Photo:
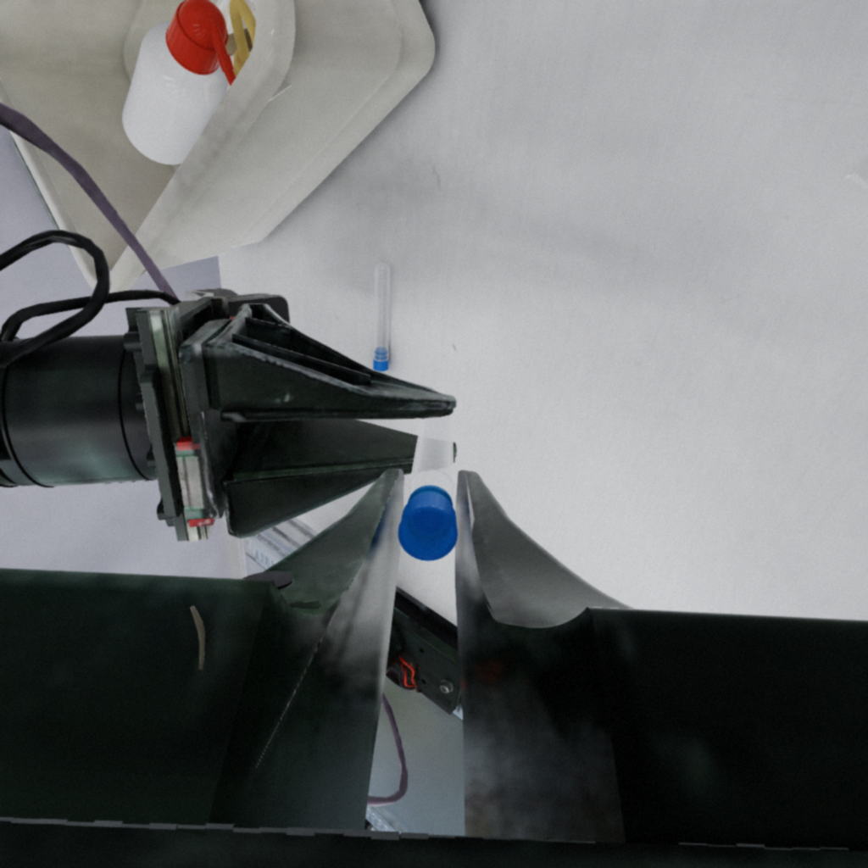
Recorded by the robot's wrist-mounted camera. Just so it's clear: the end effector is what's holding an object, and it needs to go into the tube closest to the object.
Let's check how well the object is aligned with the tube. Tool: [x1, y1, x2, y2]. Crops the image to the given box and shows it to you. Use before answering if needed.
[350, 400, 520, 570]
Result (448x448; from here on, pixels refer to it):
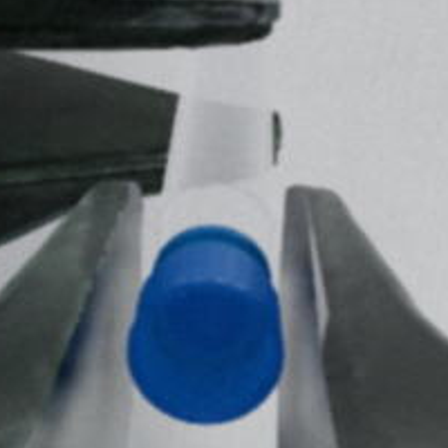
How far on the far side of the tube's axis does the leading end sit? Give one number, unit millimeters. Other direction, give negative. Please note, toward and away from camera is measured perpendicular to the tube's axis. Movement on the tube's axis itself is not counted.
-2.6
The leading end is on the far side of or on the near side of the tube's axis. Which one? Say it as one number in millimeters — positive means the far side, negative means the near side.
-2.6
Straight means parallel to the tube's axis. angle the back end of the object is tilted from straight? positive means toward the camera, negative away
+4.3°
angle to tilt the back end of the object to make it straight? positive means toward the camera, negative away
-4.3°
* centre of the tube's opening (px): x=213, y=236
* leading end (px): x=212, y=274
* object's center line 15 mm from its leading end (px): x=205, y=345
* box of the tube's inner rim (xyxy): [158, 185, 270, 287]
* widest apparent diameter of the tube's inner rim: 113 px
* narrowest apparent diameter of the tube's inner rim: 101 px
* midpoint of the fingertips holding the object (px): x=218, y=169
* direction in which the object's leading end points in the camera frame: [0.03, -0.27, 0.96]
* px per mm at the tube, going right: 9.9
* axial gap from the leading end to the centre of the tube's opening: 13.4 mm
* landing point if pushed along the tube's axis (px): x=217, y=213
